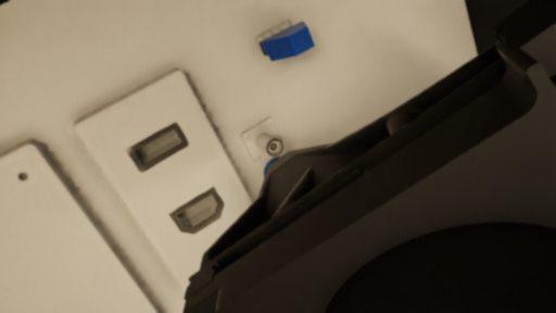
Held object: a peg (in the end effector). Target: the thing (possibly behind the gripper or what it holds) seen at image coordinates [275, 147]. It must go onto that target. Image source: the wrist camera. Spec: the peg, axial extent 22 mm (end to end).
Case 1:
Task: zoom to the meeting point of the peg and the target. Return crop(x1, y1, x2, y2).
crop(220, 120, 330, 230)
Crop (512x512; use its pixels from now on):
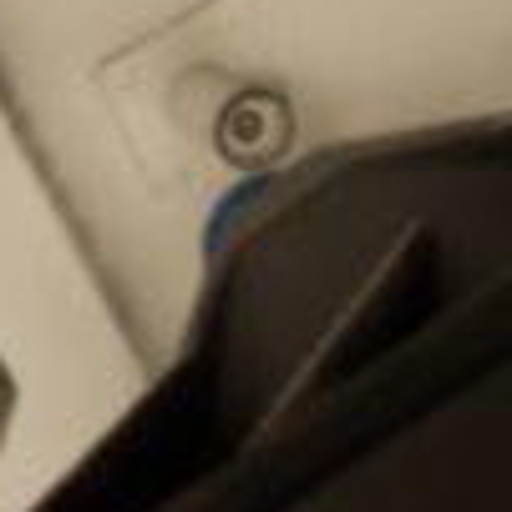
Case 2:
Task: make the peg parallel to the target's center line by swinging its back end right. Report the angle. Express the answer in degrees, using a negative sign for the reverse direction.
+5
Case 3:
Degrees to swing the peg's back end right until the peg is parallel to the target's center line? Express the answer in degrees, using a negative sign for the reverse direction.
+5
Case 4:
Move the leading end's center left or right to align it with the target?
Right
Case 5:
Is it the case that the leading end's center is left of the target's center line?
Yes
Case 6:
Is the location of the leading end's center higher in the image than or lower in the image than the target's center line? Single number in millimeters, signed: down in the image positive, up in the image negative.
+7.5
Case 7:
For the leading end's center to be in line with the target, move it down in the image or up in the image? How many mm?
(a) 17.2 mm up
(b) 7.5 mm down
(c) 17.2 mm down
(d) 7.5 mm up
d
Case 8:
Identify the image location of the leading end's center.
(274, 243)
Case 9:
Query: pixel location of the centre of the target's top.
(256, 130)
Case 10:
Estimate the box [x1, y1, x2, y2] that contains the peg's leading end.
[199, 168, 347, 316]
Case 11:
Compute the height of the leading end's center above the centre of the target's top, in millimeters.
13.5 mm
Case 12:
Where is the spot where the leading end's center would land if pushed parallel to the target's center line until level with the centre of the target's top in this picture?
(220, 206)
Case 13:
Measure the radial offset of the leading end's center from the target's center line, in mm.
8.4 mm
